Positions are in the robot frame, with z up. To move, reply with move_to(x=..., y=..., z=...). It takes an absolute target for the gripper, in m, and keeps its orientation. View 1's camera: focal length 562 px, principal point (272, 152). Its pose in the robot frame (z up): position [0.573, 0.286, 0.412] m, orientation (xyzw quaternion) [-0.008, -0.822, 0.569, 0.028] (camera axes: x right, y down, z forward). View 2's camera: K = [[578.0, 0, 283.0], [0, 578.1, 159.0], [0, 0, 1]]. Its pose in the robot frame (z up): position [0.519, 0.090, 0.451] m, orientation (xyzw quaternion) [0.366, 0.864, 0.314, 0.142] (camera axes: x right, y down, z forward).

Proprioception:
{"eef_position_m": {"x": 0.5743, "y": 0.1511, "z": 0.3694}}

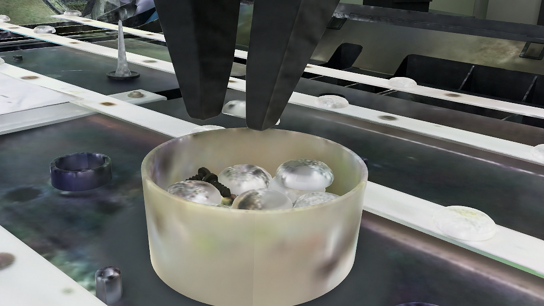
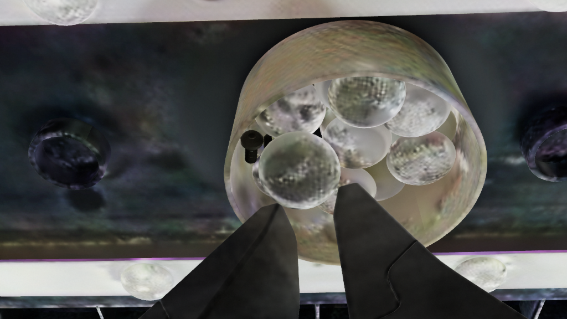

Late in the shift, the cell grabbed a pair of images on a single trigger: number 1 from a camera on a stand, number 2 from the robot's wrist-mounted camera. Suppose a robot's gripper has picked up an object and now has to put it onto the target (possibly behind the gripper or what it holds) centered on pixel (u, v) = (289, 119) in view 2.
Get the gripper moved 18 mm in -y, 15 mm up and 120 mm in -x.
move_to(x=0.4543, y=0.1331, z=0.3844)
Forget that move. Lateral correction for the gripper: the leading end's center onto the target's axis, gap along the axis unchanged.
move_to(x=0.5753, y=0.1492, z=0.3694)
